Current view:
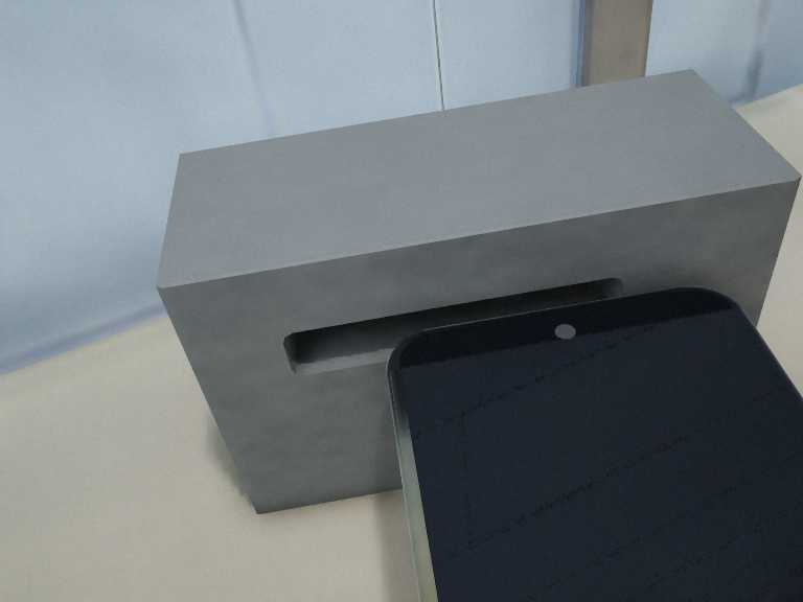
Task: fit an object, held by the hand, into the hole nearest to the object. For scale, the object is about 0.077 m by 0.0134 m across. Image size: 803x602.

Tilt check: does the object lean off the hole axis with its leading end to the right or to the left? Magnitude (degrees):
right, 1°
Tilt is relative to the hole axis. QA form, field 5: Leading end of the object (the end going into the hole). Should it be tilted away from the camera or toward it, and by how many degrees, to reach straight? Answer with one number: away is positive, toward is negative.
2°
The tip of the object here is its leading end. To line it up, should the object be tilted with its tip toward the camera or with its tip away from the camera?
Tilt it 2° with its tip away from the camera.
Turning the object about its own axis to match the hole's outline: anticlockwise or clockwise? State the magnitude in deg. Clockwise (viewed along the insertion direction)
0°
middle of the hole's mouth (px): [455, 327]
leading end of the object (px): [552, 323]
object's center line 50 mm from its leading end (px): [630, 523]
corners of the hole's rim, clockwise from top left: [280, 334], [624, 275], [618, 320], [293, 377]
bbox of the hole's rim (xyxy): [280, 275, 624, 377]
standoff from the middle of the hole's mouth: 4.1 mm
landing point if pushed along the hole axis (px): [547, 311]
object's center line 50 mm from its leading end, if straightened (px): [634, 518]
